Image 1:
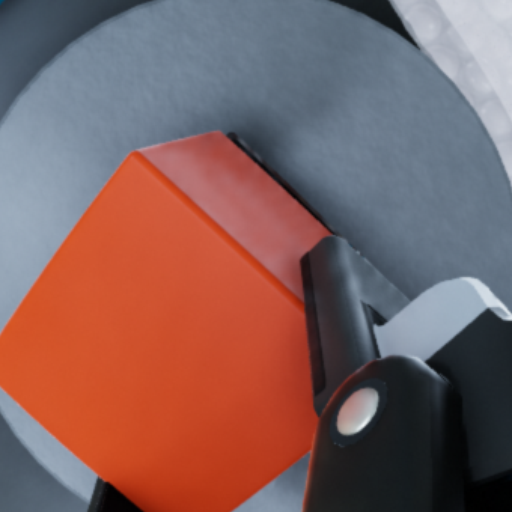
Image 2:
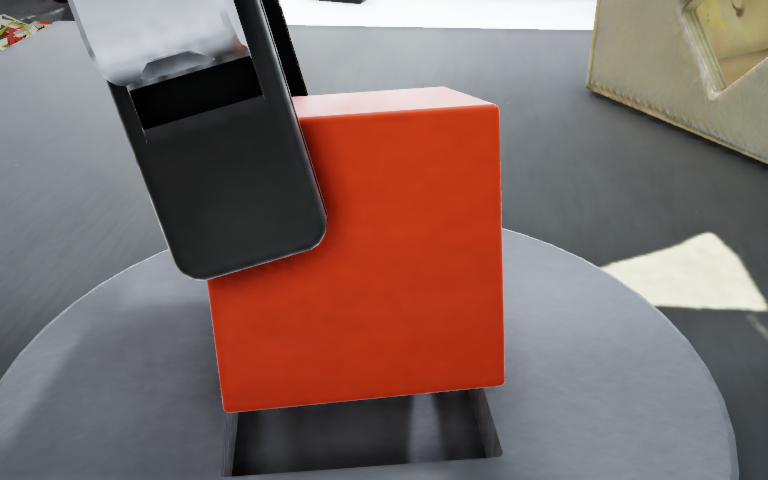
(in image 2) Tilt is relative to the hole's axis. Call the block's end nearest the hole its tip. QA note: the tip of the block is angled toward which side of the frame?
Right

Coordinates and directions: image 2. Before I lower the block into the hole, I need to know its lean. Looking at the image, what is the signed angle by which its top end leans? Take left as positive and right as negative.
2.2°

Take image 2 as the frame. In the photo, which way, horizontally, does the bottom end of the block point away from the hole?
Right

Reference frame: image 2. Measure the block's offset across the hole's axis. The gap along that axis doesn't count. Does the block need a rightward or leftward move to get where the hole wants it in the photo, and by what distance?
Leftward, 0.7 mm

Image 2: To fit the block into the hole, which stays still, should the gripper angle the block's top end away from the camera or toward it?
Angle the top end 15.1 degrees toward the camera.
